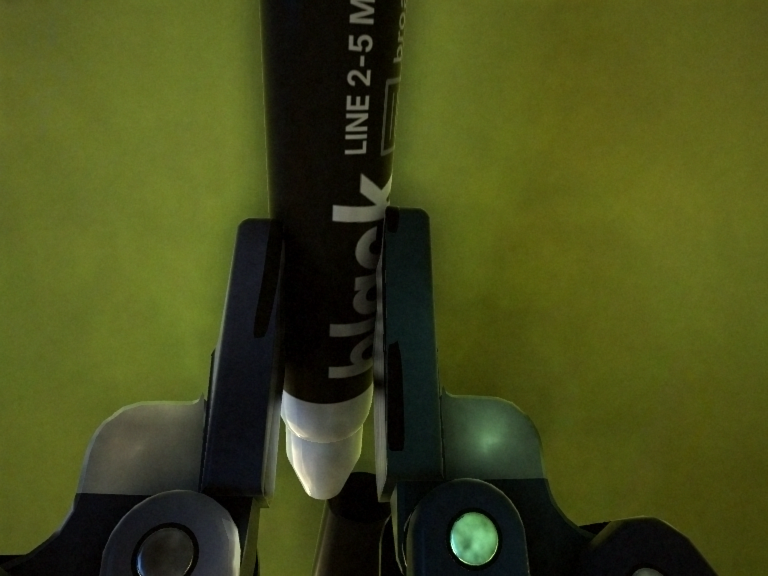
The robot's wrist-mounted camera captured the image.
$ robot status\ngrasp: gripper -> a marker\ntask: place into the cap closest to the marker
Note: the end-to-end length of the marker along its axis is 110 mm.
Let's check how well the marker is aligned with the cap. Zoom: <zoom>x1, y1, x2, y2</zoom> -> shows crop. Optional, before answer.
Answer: <zoom>100, 166, 510, 576</zoom>
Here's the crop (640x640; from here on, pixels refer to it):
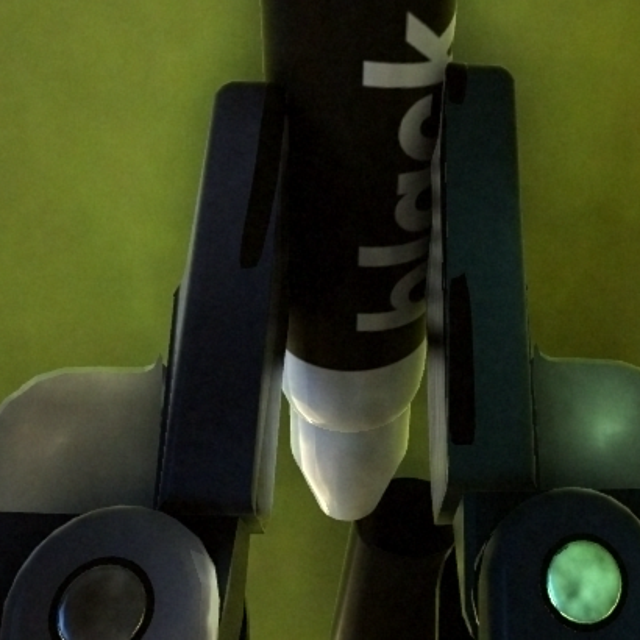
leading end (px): [348, 494]
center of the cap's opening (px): [410, 516]
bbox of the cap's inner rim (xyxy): [356, 479, 463, 558]
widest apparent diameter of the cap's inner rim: 108 px
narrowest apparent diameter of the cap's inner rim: 79 px
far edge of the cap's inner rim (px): [412, 479]
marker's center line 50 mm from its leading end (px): [356, 149]
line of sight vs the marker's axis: 41 deg
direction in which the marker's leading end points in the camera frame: [-0.07, 0.87, 0.48]
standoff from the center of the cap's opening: 5 mm
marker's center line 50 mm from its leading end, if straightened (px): [382, 127]
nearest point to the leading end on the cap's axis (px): [413, 486]
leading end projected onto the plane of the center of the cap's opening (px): [345, 525]
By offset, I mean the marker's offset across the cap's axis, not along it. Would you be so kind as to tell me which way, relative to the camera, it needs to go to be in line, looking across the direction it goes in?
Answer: Away from the camera
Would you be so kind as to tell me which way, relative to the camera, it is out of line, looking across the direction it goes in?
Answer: Toward the camera
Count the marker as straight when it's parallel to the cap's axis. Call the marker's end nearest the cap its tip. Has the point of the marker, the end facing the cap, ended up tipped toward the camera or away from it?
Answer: Away from it
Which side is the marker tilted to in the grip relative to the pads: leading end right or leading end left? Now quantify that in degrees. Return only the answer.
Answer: right, 1 deg
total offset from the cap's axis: 9 mm
